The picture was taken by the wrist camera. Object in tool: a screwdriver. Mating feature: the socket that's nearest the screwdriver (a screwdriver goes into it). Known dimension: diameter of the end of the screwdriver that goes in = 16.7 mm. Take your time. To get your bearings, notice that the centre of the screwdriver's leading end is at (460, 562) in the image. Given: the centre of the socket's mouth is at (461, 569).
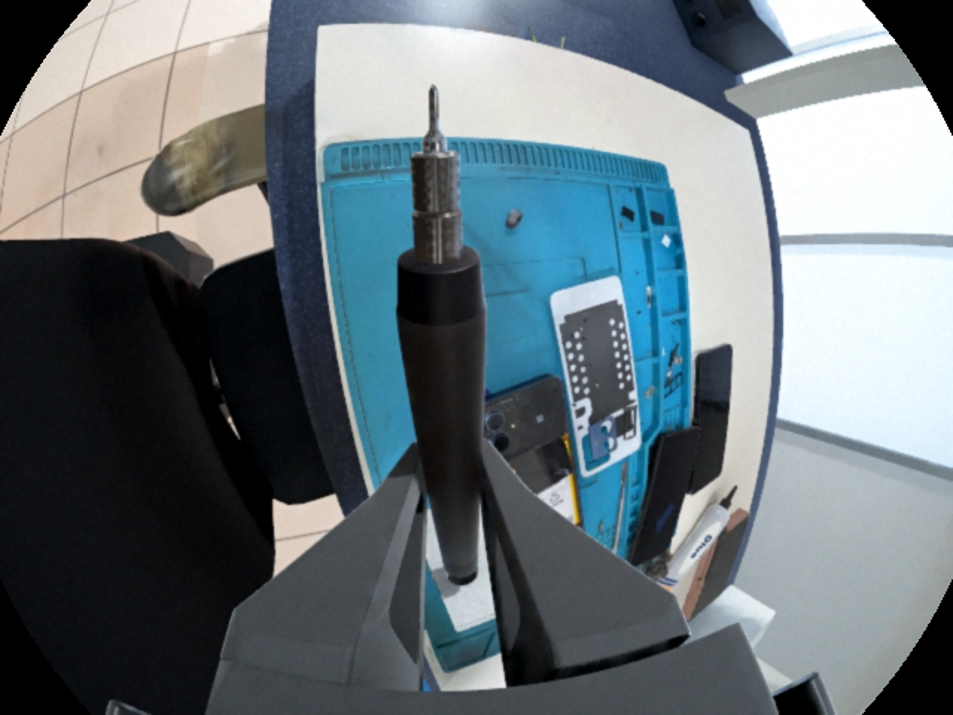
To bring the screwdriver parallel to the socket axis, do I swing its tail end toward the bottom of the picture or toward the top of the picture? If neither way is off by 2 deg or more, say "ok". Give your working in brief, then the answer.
Leading end at (460, 562)
50 mm back along its center line: (456, 517)
If it were straight, that would be at (456, 531)
The difference has a component of 14.6 px toward the top of the picture
At about 2.54 px/mm, that's 14.6 / 2.54 = 5.7 mm
Its tail end leans asin(5.7 / 50) = 7° that way, so its leading end points toward the bottom of the picture
So: Down
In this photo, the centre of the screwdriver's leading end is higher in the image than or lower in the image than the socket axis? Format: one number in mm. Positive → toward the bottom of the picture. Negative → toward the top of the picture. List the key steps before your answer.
Leading end at (460, 562), socket at (461, 569)
Gap along the axis ≈ 19.1 mm
Pushed straight in, it lands at (461, 570)
Its miss has a component of 0.7 px toward the bottom of the picture
Scale that way ≈ 1.77 px/mm
Offset = 0.7 / 1.77 = 0.4 mm
So: 0.4
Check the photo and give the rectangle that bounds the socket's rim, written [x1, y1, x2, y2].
[444, 554, 478, 585]
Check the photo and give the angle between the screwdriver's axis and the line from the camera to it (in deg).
20 deg
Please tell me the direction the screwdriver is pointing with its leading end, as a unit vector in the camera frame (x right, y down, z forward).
[-0.01, 0.79, 0.61]
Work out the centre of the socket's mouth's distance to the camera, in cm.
20.1 cm
